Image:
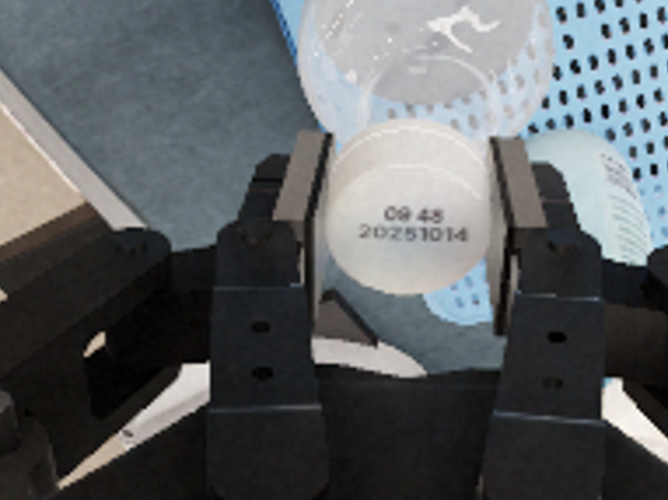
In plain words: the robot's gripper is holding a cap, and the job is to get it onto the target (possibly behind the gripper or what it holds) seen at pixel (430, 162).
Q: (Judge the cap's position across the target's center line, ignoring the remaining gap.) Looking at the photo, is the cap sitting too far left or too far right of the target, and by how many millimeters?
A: Too far left, 4.2 mm
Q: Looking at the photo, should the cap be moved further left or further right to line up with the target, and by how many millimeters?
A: Further right, 4.2 mm
